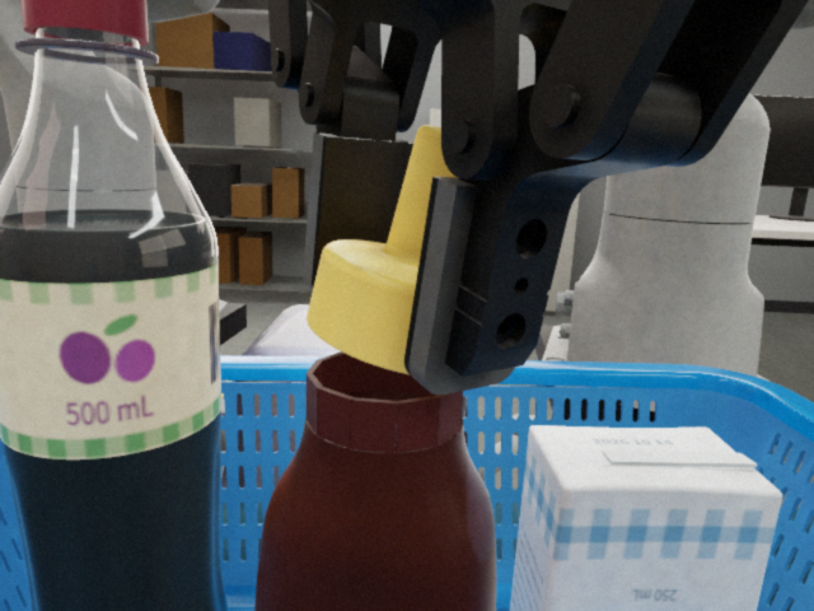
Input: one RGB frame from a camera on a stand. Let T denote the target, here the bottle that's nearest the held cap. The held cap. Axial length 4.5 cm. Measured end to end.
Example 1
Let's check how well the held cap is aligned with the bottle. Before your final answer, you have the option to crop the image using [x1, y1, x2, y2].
[200, 80, 620, 500]
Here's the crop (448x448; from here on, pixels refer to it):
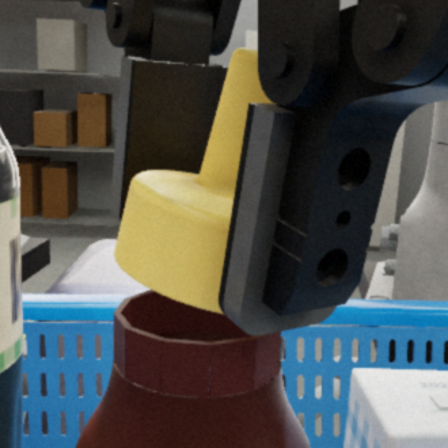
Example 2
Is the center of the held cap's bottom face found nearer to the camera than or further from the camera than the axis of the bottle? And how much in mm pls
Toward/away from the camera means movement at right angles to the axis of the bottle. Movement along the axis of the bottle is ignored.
further, 1 mm
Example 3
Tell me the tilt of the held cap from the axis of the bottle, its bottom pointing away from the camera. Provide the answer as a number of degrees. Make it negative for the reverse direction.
1
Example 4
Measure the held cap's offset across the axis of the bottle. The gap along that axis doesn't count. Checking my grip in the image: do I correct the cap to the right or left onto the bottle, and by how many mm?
Left, 2 mm
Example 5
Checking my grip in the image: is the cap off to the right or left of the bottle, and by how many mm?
Right, 2 mm
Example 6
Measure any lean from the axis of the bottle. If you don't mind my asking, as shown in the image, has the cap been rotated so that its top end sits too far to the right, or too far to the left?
Its top end sits 13° too far to the right.
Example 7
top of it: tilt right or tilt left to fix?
left
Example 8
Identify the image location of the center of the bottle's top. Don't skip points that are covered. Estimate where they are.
[199, 311]
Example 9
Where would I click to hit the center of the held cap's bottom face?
[211, 275]
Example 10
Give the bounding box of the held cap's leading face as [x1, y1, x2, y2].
[113, 239, 306, 319]
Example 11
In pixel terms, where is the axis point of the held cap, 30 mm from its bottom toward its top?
[251, 132]
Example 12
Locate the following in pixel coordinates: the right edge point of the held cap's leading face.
[305, 299]
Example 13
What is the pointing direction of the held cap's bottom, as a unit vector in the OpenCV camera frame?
[-0.26, 0.93, 0.25]
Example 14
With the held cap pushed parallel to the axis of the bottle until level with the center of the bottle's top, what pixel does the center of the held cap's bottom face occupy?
[209, 309]
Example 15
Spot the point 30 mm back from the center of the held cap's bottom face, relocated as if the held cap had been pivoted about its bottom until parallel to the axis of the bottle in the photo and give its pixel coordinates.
[217, 127]
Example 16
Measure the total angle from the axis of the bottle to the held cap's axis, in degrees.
13°
